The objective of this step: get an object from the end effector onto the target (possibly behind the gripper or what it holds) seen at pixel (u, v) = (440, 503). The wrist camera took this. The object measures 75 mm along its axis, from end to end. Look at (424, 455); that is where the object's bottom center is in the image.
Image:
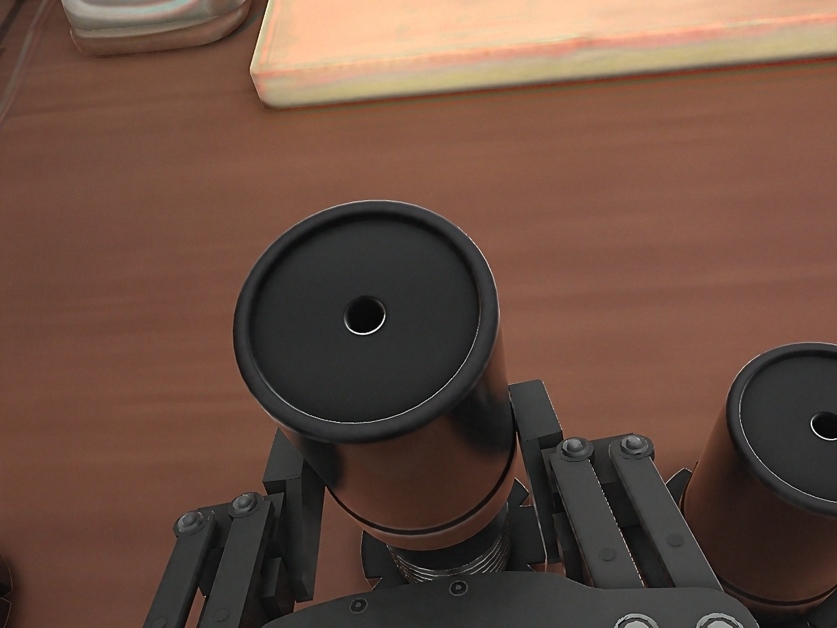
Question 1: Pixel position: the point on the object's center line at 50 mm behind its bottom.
(389, 374)

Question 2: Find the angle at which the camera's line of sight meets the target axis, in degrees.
22°

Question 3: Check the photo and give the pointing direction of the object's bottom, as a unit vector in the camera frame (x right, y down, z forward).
[0.13, 0.45, 0.88]

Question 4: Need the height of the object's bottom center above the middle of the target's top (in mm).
31.9 mm

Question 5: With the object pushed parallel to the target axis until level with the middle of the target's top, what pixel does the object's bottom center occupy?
(440, 506)

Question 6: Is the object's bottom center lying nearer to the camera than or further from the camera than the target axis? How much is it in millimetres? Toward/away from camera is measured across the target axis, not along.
Nearer, 0.7 mm

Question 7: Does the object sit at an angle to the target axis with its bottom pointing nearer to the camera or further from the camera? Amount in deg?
Further, 8°

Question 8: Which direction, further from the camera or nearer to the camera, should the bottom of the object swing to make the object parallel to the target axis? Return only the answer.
Nearer
